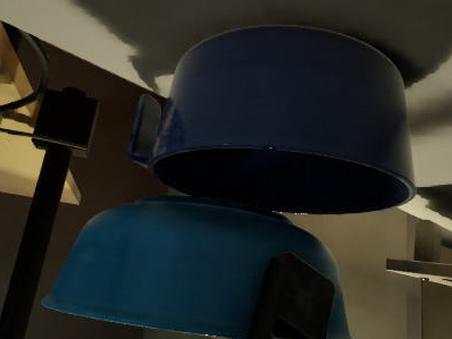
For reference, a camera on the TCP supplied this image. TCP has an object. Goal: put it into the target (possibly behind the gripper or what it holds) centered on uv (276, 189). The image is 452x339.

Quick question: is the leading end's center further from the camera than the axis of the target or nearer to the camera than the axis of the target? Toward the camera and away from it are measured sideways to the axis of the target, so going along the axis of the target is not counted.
further

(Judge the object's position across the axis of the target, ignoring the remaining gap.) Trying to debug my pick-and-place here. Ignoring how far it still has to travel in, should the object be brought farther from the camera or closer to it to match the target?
Closer
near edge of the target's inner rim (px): [291, 151]

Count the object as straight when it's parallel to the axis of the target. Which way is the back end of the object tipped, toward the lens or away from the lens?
Toward the lens

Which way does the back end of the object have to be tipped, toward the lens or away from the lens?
Away from the lens
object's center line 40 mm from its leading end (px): [200, 315]

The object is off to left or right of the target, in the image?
Left
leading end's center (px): [214, 216]
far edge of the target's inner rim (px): [267, 210]
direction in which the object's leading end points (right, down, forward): [0.13, -0.94, 0.32]

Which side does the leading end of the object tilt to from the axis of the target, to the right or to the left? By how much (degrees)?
0°
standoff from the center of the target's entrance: 13.5 mm
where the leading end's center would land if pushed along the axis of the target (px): [218, 185]
